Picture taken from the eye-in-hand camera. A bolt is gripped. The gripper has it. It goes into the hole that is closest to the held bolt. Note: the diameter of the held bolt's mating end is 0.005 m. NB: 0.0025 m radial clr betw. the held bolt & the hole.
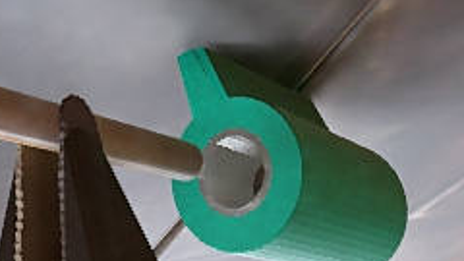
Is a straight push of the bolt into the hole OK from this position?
Yes. It's lined up and straight, so guide it straight in.

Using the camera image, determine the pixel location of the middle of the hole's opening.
(233, 171)

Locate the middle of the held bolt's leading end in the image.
(188, 161)

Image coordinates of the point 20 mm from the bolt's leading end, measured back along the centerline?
(100, 138)

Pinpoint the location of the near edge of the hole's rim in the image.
(264, 181)

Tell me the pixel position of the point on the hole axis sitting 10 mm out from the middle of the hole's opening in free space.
(197, 159)

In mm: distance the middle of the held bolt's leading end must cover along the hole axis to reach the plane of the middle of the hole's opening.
12 mm

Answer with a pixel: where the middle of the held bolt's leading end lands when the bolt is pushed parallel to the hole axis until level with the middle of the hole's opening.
(232, 176)

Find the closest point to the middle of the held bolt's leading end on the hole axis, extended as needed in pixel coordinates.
(189, 157)

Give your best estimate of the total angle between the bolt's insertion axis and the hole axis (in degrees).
2
